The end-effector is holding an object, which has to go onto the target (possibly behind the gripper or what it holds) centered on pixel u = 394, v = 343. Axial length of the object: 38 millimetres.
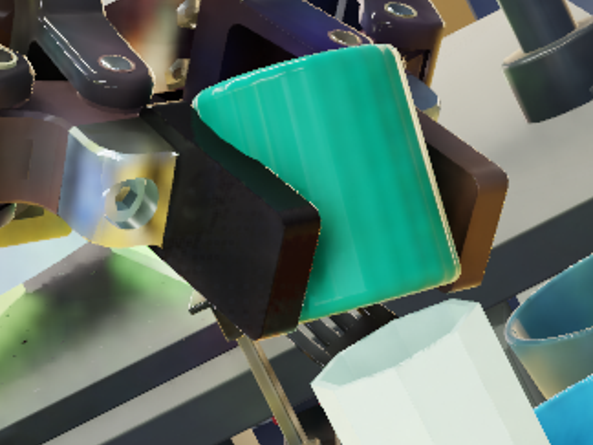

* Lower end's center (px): (356, 307)
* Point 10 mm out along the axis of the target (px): (365, 287)
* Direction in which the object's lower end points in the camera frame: [0.26, 0.97, 0.02]
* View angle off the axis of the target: 77°
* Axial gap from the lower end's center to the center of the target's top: 7.3 mm
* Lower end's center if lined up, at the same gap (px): (373, 302)
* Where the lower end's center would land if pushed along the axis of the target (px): (377, 348)

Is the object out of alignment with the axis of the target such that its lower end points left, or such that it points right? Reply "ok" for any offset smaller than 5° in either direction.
Left

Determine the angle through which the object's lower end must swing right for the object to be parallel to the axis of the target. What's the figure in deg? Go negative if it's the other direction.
12

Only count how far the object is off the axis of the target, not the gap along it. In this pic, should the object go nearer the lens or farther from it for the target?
Nearer

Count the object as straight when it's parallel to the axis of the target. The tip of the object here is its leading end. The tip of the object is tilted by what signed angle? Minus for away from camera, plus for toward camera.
+11°

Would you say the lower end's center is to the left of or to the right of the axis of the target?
Left

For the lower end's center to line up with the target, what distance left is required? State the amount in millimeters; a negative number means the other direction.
-2.7
